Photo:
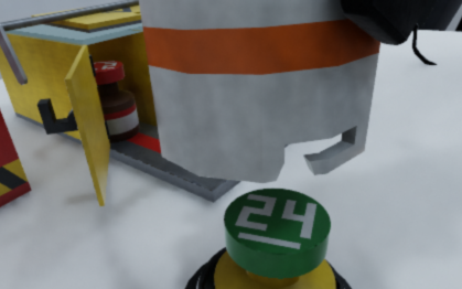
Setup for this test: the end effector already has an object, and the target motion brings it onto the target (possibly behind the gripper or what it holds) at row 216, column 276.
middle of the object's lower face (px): (258, 133)
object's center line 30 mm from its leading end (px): (257, 31)
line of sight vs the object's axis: 67.9 deg
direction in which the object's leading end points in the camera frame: [0.07, 0.88, 0.48]
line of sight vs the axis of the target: 51.8 deg
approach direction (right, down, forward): [0.06, 0.85, 0.53]
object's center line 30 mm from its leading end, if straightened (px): (259, 32)
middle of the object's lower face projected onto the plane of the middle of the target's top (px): (257, 191)
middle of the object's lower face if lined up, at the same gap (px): (279, 153)
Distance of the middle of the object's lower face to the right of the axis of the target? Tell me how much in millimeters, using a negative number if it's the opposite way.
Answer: -6.3
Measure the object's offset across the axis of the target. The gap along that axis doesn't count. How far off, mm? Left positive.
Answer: 6.3 mm
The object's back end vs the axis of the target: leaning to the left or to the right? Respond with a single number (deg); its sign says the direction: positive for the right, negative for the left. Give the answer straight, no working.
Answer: -1.0
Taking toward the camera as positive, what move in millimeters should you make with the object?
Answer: 13.5 mm
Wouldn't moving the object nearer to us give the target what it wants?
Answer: Yes
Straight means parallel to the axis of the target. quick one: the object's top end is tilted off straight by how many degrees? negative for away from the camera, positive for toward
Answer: -3.1°
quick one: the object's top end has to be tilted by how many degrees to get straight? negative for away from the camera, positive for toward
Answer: +3.1°
